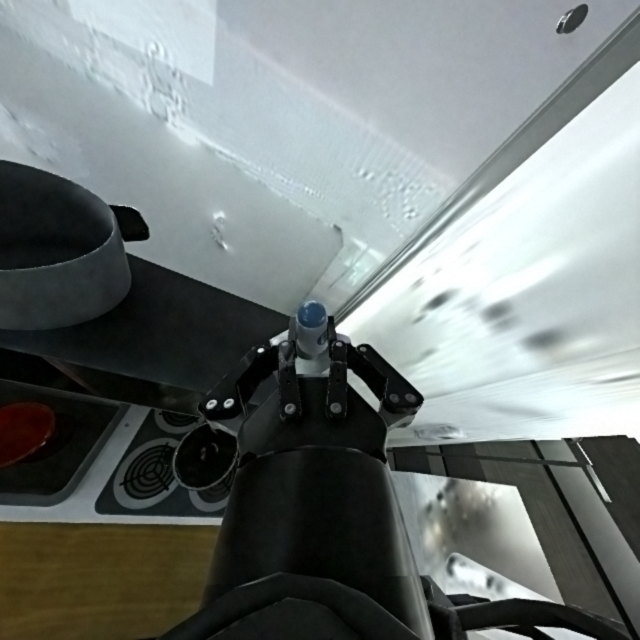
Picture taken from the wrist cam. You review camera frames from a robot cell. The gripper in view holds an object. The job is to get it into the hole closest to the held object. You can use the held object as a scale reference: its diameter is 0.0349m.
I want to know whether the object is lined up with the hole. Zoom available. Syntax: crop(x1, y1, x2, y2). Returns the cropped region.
crop(260, 260, 370, 370)
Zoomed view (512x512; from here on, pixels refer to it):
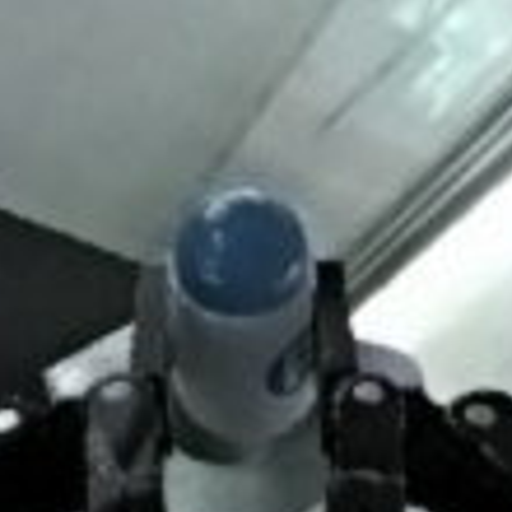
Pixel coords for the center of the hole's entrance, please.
(228, 403)
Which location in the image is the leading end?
(247, 380)
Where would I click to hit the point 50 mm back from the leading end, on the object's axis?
(241, 247)
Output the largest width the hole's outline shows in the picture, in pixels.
144 px
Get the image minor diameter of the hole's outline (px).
117 px
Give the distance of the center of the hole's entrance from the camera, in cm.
22.5 cm
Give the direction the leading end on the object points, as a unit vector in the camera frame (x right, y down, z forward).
[0.00, 0.62, 0.79]
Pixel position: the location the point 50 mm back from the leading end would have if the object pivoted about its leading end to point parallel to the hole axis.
(245, 229)
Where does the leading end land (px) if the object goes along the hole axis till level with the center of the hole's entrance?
(248, 395)
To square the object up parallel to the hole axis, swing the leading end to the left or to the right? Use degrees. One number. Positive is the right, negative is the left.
-1
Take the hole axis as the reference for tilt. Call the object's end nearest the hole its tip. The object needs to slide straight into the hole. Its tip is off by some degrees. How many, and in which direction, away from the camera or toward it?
6 degrees, away from the camera.
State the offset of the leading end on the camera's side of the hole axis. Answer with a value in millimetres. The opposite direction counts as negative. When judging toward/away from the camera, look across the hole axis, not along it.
-2
